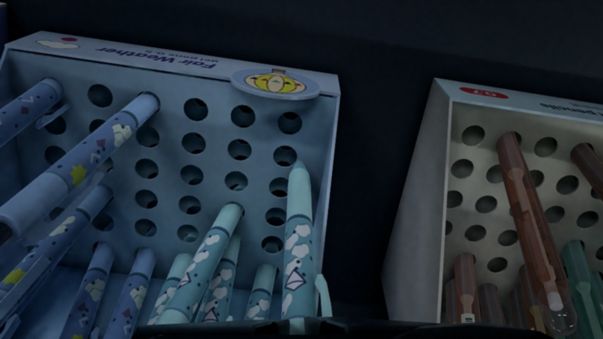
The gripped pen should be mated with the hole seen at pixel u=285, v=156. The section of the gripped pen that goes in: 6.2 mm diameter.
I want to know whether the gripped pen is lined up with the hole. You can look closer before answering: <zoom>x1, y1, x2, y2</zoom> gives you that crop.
<zoom>250, 120, 350, 220</zoom>
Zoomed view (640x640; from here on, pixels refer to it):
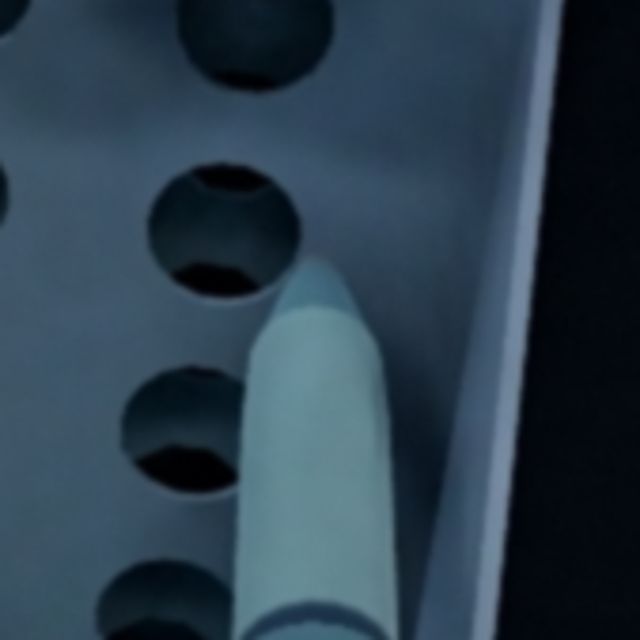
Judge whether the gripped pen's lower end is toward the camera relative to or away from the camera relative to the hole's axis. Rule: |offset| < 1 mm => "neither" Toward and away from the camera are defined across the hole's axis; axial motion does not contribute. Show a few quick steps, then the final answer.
Leading end at (315, 266), hole at (223, 234)
Gap along the axis ≈ 1.7 mm
Pushed straight in, it lands at (315, 257)
Its miss has a component of 18.9 px away from the camera
Scale that way ≈ 12.09 px/mm
Offset = 18.9 / 12.09 = 1.6 mm
So: away
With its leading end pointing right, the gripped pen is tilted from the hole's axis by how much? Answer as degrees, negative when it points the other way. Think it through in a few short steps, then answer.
Leading end at (315, 266)
30 mm back along its center line: (315, 489)
If it were straight, that would be at (312, 450)
The difference has a component of 5.0 px right
At about 14.96 px/mm, that's 5.0 / 14.96 = 0.3 mm
Its back end leans asin(0.3 / 30) = 1° that way, so its leading end points left
So: -1
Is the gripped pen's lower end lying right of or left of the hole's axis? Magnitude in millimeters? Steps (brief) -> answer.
Leading end at (315, 266), hole at (223, 234)
Gap along the axis ≈ 1.7 mm
Pushed straight in, it lands at (315, 257)
Its miss has a component of 92.5 px right
Scale that way ≈ 13.31 px/mm
Offset = 92.5 / 13.31 = 6.9 mm
So: right, 6.9 mm
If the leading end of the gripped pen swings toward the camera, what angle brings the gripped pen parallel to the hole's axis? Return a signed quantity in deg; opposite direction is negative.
-6
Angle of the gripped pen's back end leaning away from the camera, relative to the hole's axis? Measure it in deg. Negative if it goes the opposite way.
+6
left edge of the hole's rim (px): (145, 230)
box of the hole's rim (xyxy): [146, 162, 301, 304]
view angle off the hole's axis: 24 degrees
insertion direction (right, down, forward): [0.00, -0.42, 0.91]
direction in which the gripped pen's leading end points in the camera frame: [0.00, -0.51, 0.86]
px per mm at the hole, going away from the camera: 12.1
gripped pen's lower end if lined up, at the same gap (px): (223, 243)
